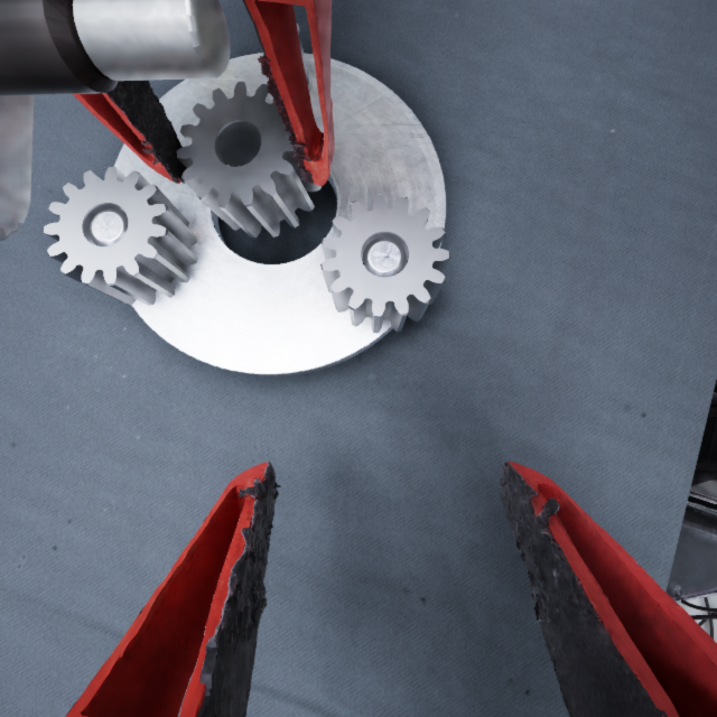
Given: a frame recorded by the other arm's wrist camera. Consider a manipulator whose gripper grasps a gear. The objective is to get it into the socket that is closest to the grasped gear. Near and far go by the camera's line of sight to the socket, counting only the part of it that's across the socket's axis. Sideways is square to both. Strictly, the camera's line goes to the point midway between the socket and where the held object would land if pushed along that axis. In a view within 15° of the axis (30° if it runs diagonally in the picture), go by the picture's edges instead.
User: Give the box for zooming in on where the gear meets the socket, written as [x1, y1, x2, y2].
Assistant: [170, 130, 380, 340]
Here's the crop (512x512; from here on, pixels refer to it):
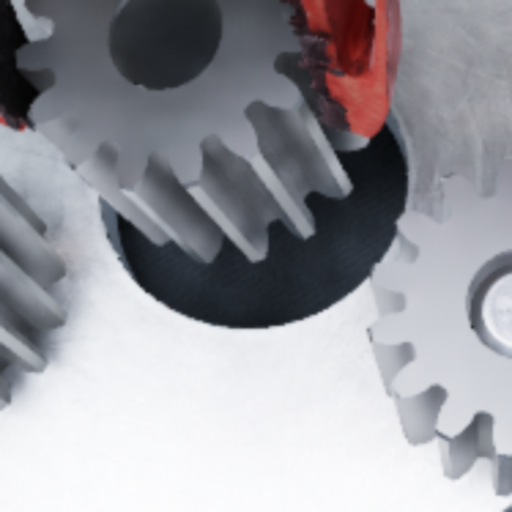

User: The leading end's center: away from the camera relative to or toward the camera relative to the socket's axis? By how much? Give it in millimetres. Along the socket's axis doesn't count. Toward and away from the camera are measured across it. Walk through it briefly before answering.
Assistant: Leading end at [236, 132], socket at [253, 179]
Gap along the axis ≈ 9.9 mm
Pushed straight in, it lands at [250, 166]
Its miss has a component of 13.5 px away from the camera
Scale that way ≈ 5.69 px/mm
Offset = 13.5 / 5.69 = 2.4 mm
So: Away, 2.4 mm

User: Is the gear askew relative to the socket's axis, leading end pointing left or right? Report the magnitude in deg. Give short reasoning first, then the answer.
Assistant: Leading end at [236, 132]
20 mm back along its center line: [182, 57]
If it were straight, that would be at [200, 50]
The difference has a component of 19.1 px left
At about 7.43 px/mm, that's 19.1 / 7.43 = 2.6 mm
Its rear end leans asin(2.6 / 20) = 7° that way, so its leading end points right
So: Right, 7 deg
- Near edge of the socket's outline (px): [312, 315]
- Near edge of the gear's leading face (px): [288, 251]
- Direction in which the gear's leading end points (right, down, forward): [0.14, 0.09, 0.99]
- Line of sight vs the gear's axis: 34 deg
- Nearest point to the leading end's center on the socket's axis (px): [238, 146]
